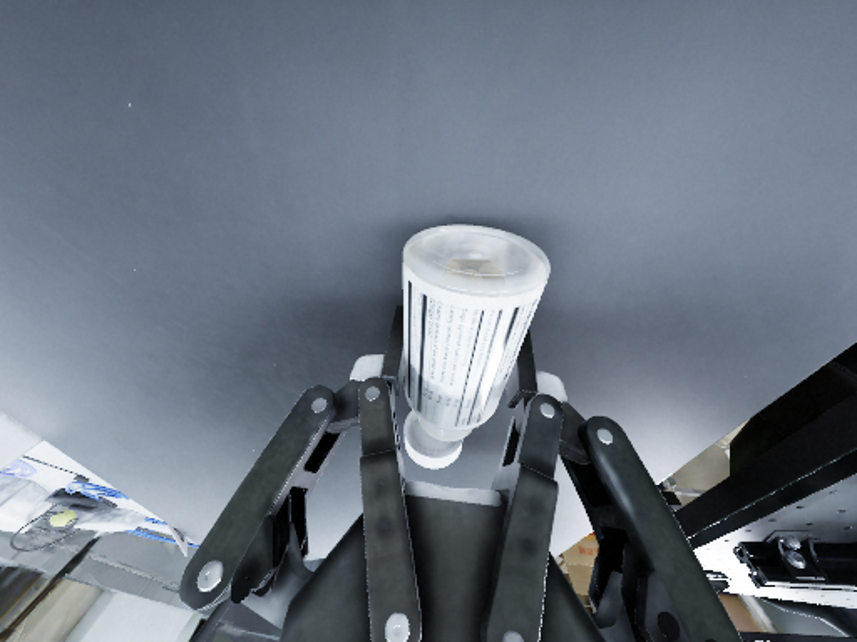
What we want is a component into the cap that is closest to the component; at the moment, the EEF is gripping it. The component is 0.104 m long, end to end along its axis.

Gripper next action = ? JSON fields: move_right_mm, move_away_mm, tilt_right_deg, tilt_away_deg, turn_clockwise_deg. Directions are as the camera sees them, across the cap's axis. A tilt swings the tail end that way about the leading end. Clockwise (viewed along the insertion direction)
{"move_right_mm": -6.3, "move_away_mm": 2.8, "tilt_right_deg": 0, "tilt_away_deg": 4, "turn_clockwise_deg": 0}
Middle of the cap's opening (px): (434, 427)
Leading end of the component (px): (446, 412)
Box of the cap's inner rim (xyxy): [407, 405, 460, 454]
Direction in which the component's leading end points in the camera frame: [-0.05, 0.77, 0.63]
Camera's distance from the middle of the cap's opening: 18.3 cm
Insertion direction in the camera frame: [-0.06, 0.81, 0.58]
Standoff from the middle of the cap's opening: 22 mm
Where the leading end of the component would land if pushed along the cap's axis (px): (443, 433)
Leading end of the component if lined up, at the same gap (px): (437, 407)
